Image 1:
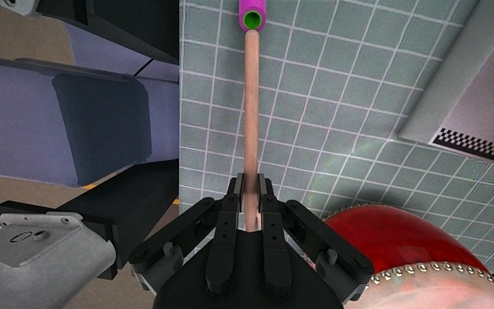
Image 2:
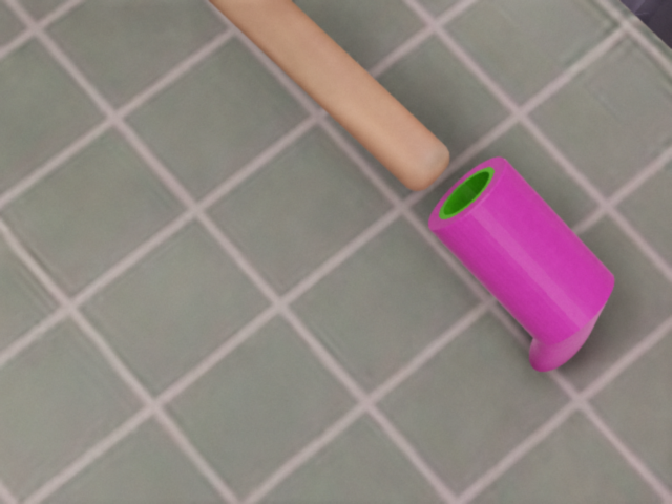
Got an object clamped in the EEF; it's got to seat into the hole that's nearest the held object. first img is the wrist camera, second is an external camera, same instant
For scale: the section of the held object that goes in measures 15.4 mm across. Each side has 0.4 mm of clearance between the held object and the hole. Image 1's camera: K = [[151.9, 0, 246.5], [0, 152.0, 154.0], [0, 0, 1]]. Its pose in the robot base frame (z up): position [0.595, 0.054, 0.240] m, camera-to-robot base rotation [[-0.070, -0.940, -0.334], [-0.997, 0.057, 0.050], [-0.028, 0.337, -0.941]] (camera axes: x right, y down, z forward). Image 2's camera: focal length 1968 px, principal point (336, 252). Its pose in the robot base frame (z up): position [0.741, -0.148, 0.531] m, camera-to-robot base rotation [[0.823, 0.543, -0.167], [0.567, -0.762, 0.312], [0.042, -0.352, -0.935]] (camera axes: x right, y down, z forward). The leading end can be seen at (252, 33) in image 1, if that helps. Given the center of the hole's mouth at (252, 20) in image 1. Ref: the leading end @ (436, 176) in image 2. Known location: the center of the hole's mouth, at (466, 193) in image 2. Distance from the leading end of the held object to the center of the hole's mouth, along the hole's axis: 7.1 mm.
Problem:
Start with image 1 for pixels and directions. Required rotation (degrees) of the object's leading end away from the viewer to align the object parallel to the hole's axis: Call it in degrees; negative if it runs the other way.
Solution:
10
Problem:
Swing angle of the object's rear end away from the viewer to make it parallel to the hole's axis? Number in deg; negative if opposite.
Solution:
-10
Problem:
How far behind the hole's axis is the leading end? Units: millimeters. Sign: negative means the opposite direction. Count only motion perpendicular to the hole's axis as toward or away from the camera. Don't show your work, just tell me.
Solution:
7
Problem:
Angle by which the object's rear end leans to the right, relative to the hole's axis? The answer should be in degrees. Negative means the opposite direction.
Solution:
0
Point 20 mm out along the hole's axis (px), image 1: (252, 37)
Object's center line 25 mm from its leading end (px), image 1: (252, 56)
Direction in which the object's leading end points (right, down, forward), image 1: [0.01, -1.00, -0.03]
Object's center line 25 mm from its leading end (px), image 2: (369, 113)
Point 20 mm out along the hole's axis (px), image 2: (416, 140)
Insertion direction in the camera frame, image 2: [0.67, 0.69, 0.27]
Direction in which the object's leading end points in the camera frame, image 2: [0.73, 0.68, 0.11]
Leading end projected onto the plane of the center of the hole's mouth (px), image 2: (453, 194)
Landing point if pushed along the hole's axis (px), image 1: (252, 27)
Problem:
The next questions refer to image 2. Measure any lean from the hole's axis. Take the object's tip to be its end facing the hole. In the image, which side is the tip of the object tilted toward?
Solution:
Right
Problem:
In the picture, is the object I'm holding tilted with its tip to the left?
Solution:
No
